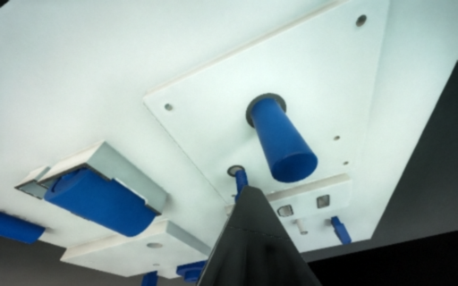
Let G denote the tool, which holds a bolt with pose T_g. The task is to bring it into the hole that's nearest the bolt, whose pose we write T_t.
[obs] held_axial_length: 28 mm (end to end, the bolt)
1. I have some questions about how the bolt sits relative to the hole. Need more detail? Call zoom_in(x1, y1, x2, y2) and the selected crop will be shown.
zoom_in(190, 110, 290, 210)
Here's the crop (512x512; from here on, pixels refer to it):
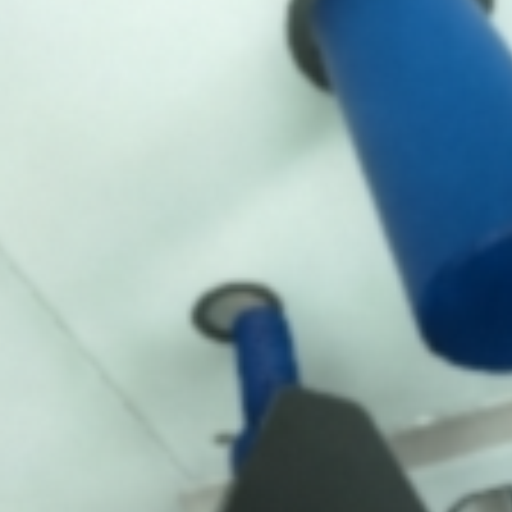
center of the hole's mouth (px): (237, 314)
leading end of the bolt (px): (260, 325)
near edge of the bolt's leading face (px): (257, 305)
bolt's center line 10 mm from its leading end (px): (269, 380)
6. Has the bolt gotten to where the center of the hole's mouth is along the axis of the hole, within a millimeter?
yes
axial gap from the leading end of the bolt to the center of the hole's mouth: 0.7 mm
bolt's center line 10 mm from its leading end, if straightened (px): (269, 383)
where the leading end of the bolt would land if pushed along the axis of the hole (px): (259, 321)
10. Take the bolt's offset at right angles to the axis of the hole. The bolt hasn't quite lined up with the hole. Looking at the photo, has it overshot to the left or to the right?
It has overshot to the right.
